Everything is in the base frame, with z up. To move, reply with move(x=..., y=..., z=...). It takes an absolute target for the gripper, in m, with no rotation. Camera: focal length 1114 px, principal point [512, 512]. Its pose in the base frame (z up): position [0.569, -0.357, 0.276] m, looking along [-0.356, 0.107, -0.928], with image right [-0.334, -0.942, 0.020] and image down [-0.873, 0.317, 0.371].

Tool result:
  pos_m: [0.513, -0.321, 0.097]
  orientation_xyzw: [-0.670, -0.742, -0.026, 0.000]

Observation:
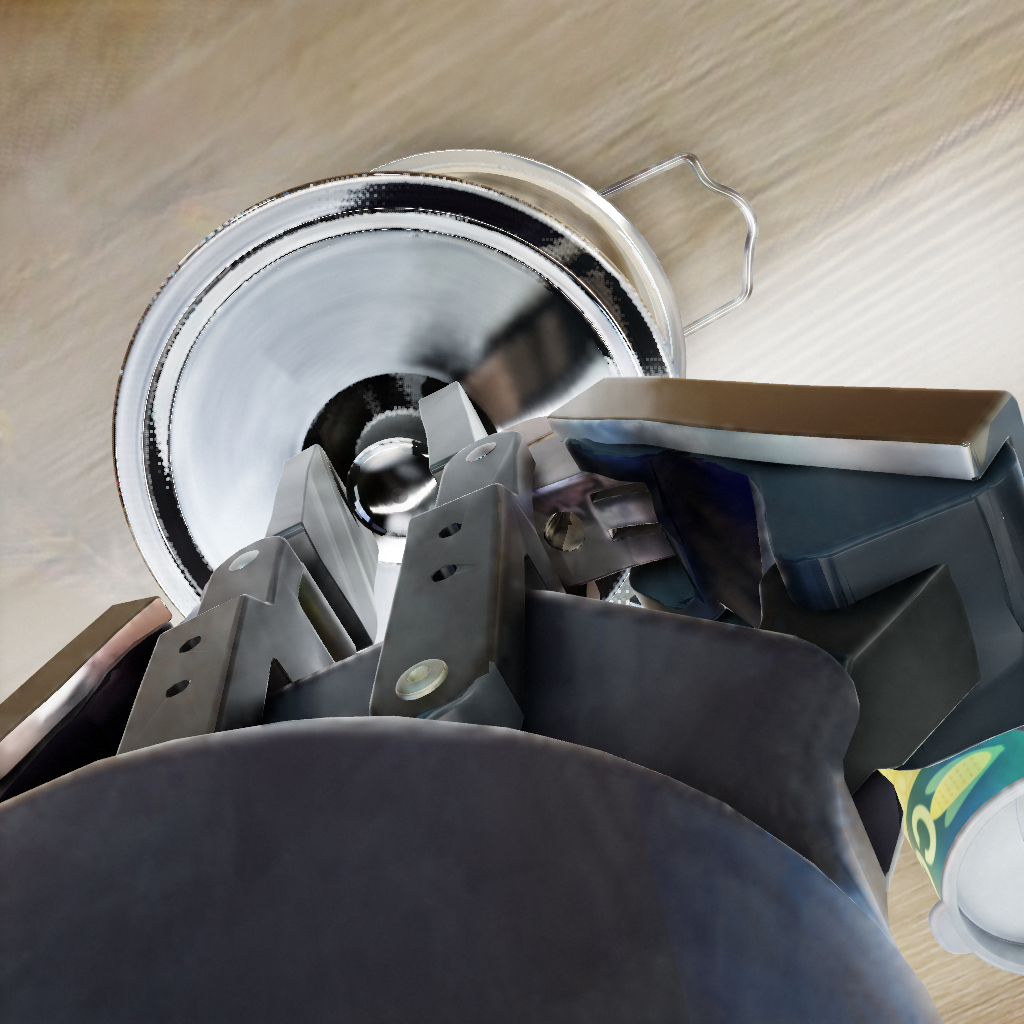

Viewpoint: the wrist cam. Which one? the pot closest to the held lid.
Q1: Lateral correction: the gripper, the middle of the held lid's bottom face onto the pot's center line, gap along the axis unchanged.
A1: move(x=0.509, y=-0.330, z=0.097)
